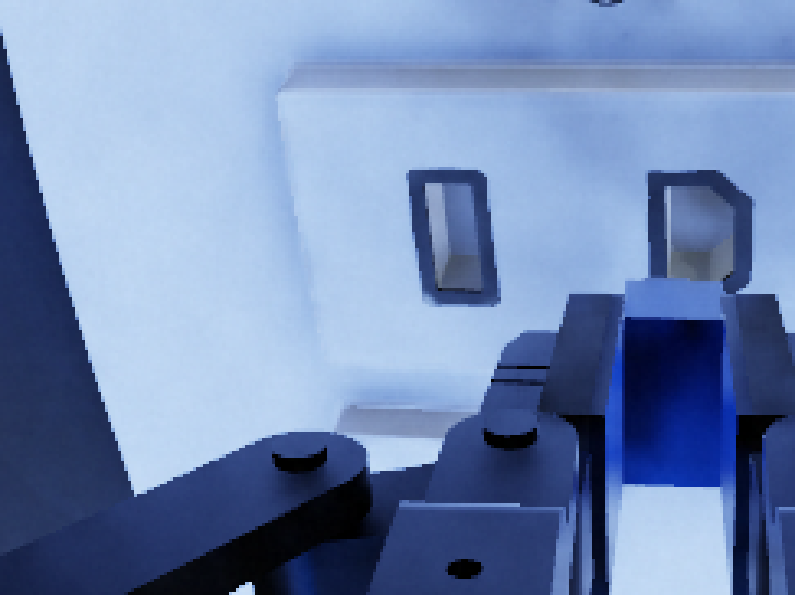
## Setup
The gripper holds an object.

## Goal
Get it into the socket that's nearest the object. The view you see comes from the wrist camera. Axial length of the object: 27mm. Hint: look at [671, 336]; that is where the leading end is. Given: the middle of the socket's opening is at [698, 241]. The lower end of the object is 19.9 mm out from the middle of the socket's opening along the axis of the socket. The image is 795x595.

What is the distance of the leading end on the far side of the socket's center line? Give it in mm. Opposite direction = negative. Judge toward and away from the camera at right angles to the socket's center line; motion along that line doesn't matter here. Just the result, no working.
+2.9
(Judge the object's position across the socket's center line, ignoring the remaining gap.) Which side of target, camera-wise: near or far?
Far.
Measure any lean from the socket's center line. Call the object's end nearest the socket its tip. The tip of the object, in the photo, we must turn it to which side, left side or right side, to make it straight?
right
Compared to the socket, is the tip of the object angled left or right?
Left.
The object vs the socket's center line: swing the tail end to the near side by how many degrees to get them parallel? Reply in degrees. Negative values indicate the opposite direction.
-20
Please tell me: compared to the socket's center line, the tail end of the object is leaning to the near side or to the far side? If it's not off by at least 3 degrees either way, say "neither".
near side
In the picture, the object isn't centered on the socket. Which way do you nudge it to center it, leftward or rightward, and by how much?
Rightward, 3.0 mm
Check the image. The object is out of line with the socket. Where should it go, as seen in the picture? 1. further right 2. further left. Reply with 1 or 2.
1
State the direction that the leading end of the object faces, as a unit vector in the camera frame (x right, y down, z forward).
[0.00, -0.13, 0.99]
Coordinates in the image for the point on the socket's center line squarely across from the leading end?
[694, 320]
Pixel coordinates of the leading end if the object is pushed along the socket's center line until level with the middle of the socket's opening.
[677, 256]
